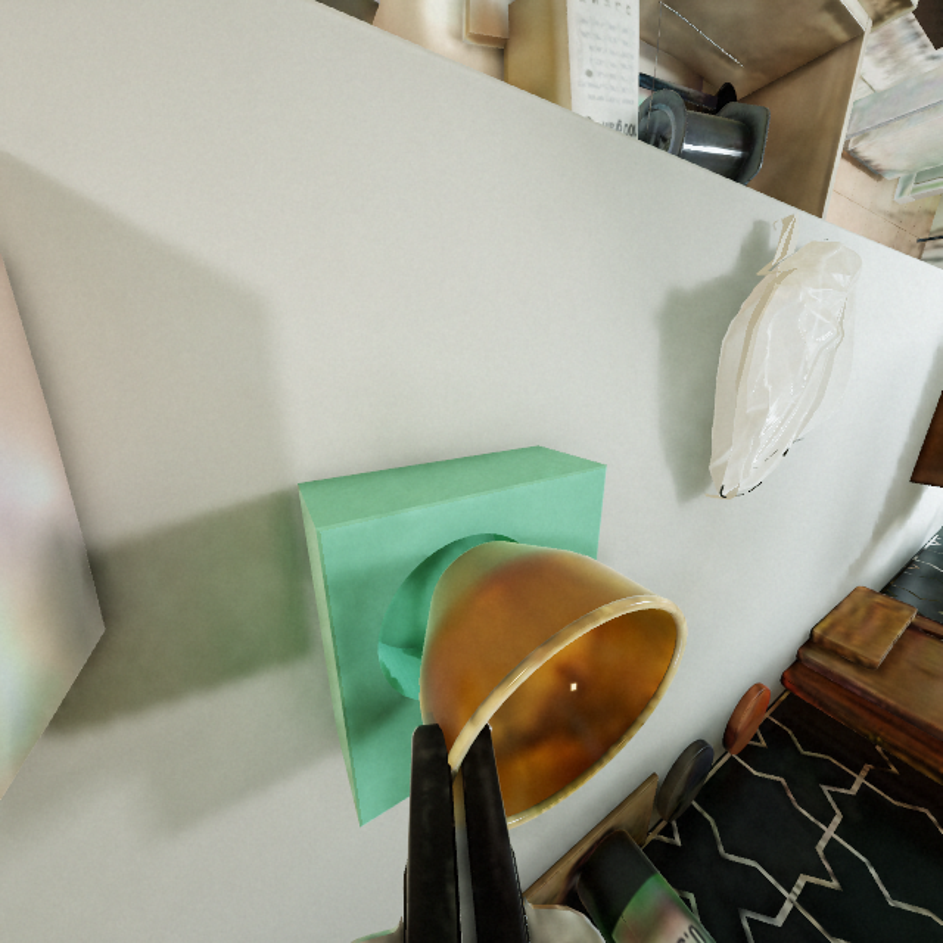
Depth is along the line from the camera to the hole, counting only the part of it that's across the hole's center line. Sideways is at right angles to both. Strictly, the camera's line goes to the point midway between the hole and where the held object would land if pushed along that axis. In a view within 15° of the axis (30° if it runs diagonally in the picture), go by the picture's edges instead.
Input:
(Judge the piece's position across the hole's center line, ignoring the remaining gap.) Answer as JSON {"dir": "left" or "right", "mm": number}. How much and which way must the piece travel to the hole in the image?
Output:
{"dir": "left", "mm": 11.1}

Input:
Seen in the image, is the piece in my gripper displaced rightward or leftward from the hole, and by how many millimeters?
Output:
Rightward, 11.1 mm

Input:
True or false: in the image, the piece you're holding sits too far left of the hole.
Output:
False

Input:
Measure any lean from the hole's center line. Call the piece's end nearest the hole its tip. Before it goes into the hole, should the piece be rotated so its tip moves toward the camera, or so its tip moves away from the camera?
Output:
It should be rotated so its tip moves away from the camera.

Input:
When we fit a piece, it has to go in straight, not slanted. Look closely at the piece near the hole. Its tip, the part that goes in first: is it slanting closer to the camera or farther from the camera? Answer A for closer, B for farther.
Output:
A

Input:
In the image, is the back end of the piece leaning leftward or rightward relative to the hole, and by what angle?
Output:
Leftward, 7°

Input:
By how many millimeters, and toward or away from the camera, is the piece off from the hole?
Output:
11.1 mm toward the camera.

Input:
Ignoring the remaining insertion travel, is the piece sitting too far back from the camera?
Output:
No.
